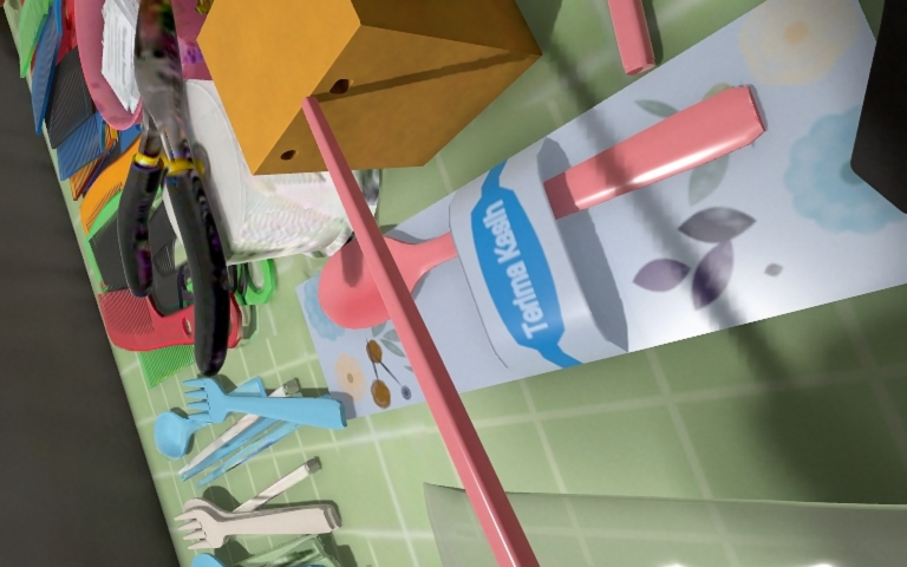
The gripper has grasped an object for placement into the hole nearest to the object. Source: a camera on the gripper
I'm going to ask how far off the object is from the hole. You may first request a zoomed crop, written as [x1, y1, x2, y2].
[250, 60, 430, 240]
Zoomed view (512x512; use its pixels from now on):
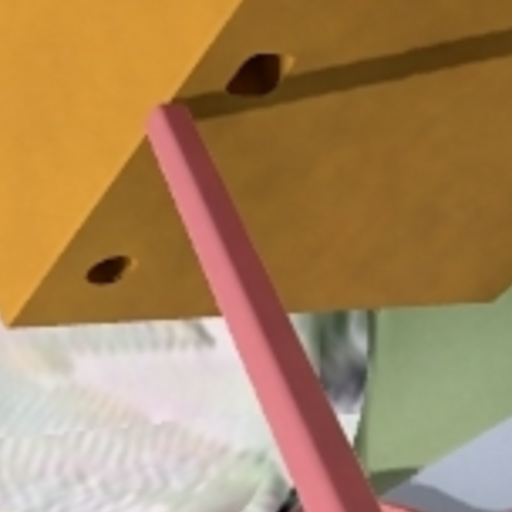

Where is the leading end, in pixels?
(165, 117)

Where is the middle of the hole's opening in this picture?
(260, 75)

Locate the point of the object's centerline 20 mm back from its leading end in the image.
(262, 328)

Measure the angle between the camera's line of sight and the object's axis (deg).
54

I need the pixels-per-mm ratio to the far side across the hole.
6.9

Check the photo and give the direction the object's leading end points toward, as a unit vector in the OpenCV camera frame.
[-0.42, -0.87, 0.26]

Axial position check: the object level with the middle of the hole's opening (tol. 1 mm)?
Yes

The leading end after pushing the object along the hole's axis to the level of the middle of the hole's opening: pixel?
(164, 114)

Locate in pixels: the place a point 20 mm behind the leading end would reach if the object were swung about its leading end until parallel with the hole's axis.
(263, 341)

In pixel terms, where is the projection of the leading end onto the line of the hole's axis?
(261, 77)

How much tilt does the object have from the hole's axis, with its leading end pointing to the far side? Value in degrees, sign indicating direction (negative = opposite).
6

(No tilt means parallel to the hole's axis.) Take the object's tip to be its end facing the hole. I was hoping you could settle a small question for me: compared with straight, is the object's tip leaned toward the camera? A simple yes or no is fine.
No

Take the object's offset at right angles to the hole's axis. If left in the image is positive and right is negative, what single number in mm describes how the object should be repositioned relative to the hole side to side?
-8.0 mm
